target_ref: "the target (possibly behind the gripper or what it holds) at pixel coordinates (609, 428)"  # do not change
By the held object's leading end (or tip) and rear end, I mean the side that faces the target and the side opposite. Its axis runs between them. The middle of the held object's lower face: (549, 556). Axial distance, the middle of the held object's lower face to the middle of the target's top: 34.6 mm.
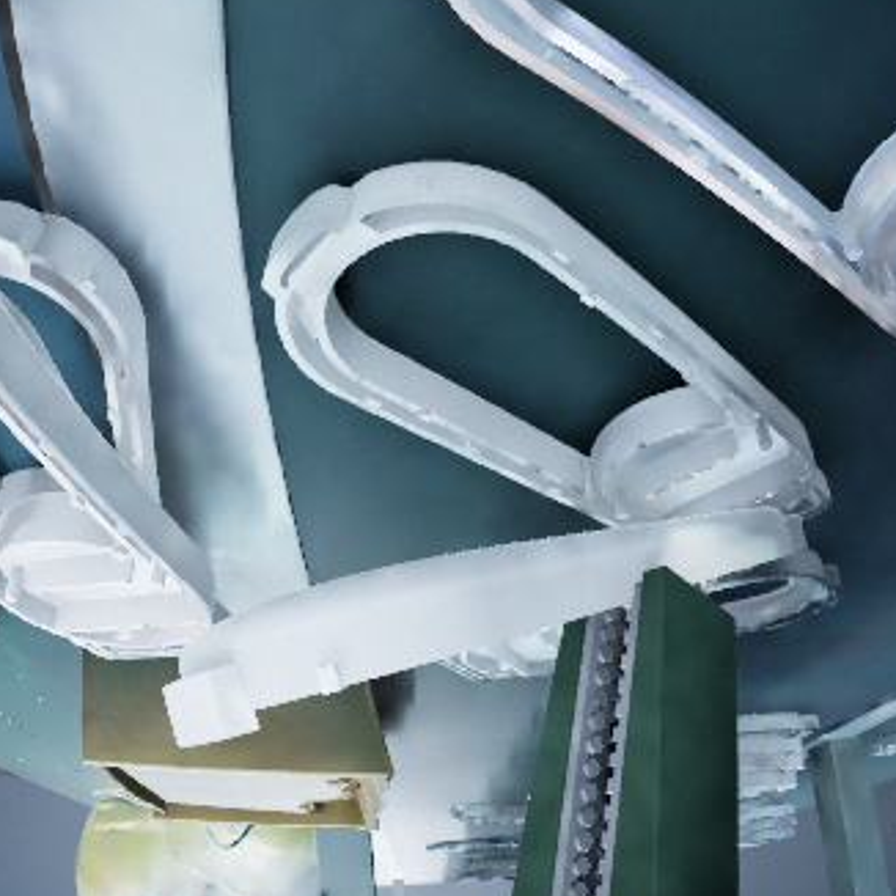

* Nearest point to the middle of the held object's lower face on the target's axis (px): (625, 556)
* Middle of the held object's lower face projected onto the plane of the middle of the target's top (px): (540, 426)
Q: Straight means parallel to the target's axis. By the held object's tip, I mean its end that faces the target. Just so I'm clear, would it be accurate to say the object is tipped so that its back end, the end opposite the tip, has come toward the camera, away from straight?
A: No
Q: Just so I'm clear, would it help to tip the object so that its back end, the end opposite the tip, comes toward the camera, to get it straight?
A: Yes
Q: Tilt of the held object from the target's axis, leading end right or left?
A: Left
